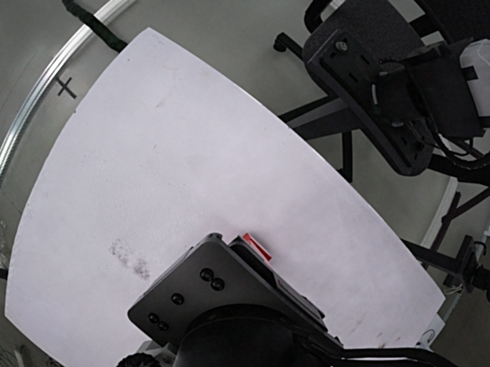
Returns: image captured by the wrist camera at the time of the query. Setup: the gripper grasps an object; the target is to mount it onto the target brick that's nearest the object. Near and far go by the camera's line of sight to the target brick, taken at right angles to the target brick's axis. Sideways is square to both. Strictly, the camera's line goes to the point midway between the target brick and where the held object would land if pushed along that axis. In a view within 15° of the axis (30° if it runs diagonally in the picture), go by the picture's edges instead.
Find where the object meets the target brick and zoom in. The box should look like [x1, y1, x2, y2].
[200, 200, 300, 300]
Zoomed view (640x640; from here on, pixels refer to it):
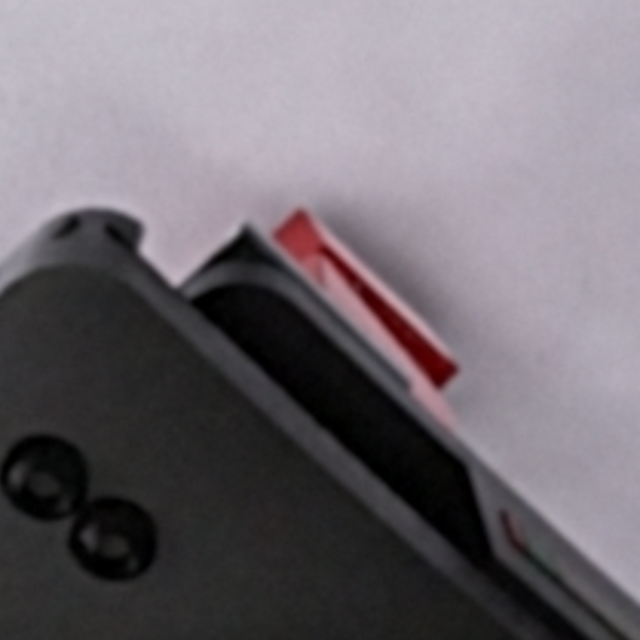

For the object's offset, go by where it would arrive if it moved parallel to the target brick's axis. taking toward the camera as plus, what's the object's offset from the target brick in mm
+4.8 mm

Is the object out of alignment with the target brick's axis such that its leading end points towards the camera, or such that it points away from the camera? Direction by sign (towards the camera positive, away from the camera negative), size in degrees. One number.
-5

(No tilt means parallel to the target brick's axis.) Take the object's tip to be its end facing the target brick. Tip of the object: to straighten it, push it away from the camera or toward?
Toward

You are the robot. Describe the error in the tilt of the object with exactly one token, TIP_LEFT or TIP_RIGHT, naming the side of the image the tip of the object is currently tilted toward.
TIP_RIGHT

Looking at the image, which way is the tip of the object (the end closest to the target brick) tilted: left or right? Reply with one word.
right

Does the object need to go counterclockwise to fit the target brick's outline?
Yes

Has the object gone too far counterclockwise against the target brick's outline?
No
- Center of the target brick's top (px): (324, 385)
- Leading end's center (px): (298, 393)
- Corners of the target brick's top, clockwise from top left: (188, 391), (329, 258), (454, 376), (319, 502)
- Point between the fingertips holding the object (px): (271, 430)
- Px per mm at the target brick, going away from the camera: 5.9
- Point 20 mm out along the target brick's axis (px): (355, 443)
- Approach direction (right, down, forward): [-0.19, -0.08, 0.98]
